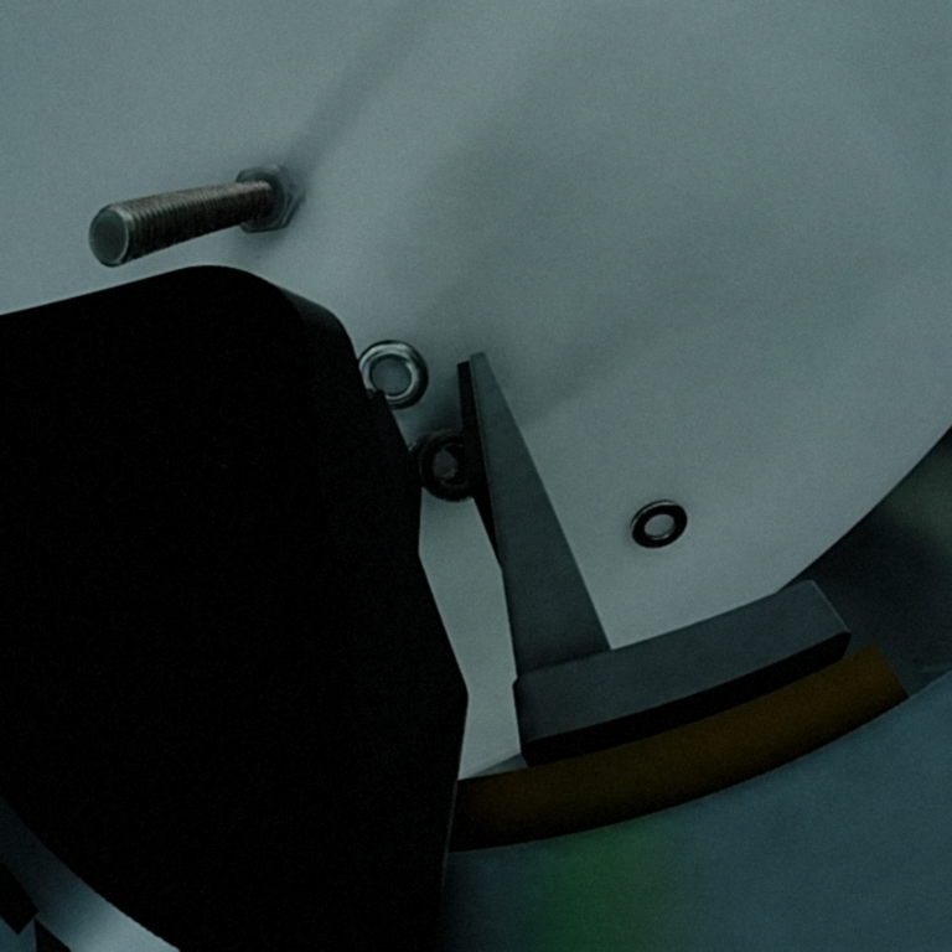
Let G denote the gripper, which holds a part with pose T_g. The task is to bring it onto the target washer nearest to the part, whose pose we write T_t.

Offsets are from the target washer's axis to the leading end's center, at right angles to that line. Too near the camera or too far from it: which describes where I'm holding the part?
Too near the camera.
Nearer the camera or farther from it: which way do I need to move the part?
Farther from it.
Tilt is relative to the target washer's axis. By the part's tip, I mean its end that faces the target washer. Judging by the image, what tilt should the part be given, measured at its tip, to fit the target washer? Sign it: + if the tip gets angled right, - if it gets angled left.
-11°
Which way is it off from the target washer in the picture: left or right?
Right
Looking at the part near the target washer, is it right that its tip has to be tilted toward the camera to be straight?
Yes
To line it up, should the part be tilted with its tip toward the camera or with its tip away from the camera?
Tilt it 37° with its tip toward the camera.
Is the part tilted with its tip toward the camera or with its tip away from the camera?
It's tilted 37° with its tip away from the camera.
